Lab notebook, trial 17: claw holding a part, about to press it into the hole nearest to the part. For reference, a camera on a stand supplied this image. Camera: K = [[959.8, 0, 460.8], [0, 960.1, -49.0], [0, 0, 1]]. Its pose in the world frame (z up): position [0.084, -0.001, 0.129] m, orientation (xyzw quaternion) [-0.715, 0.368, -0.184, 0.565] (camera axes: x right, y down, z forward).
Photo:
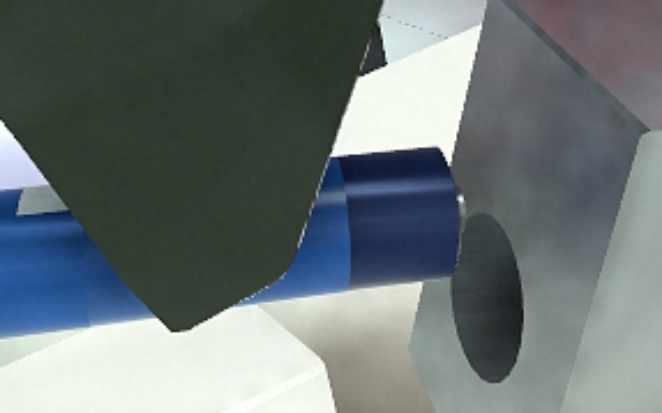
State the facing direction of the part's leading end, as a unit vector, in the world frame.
[0.83, -0.53, -0.18]

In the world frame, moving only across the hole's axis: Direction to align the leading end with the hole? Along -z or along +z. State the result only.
-z

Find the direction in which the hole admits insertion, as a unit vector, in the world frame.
[0.87, -0.38, -0.32]

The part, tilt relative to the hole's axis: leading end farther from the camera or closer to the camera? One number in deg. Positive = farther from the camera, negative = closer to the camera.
-11.2

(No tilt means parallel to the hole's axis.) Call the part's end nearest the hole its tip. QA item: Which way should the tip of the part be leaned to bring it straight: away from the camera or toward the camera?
The tip should be leaned 11.2° away from the camera.

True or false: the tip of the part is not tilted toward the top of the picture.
False

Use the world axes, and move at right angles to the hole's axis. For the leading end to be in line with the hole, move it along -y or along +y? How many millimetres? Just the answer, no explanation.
2.5 mm -y

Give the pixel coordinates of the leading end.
(459, 208)

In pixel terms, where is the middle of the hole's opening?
(484, 295)

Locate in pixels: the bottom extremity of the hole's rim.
(491, 383)

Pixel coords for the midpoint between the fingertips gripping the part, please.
(289, 209)

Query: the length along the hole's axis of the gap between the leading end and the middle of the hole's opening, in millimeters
2.7

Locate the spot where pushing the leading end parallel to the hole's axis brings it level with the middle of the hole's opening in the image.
(480, 207)

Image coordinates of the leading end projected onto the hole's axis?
(462, 297)
